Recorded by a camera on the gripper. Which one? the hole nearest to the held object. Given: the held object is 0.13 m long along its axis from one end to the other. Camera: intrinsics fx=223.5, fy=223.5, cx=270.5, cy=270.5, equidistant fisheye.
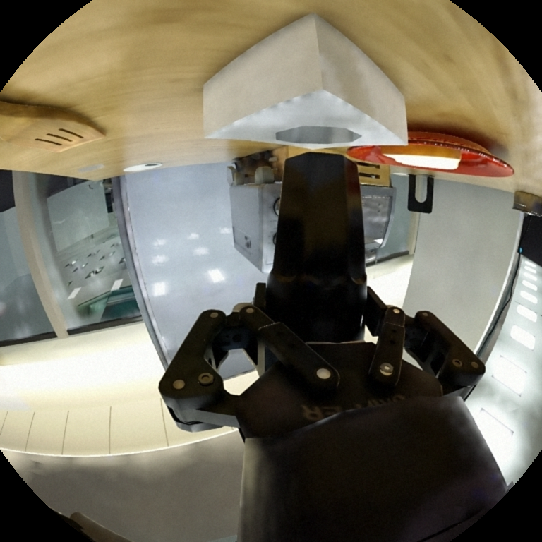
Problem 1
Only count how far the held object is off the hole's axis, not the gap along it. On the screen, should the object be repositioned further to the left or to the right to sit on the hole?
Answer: It should be repositioned further to the left.
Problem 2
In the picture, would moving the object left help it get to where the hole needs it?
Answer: Yes
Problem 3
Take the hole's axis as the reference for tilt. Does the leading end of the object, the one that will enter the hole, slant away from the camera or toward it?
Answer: away
